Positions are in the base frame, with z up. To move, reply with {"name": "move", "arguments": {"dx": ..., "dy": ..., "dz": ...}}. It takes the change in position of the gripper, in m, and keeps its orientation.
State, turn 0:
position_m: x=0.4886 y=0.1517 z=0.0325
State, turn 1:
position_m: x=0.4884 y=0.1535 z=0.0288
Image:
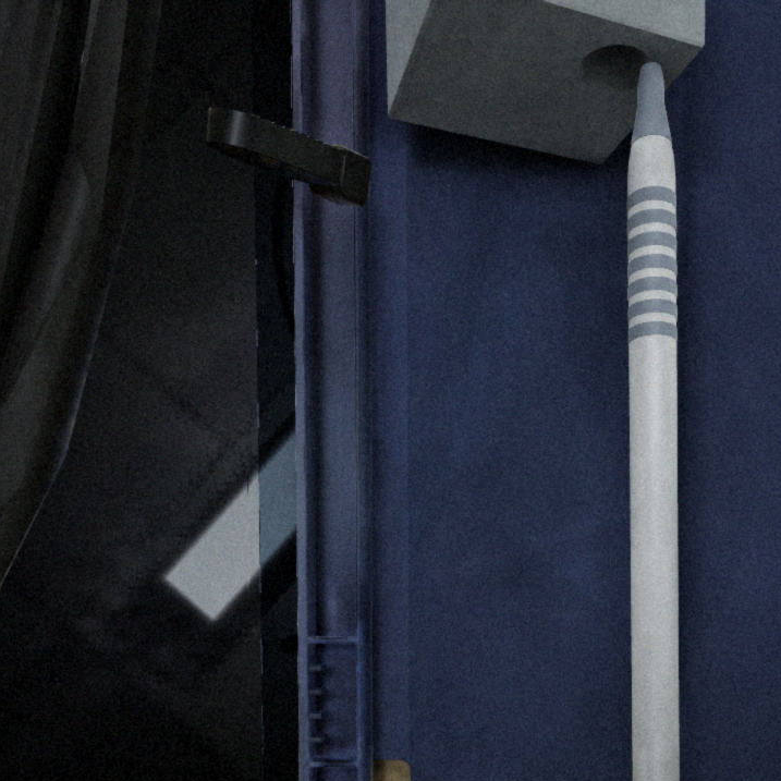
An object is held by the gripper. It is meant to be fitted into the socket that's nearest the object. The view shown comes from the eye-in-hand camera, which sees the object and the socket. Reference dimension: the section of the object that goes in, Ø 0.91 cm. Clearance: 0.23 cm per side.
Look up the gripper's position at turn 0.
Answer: x=0.4886 y=0.1517 z=0.0325

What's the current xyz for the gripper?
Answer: x=0.4884 y=0.1535 z=0.0288
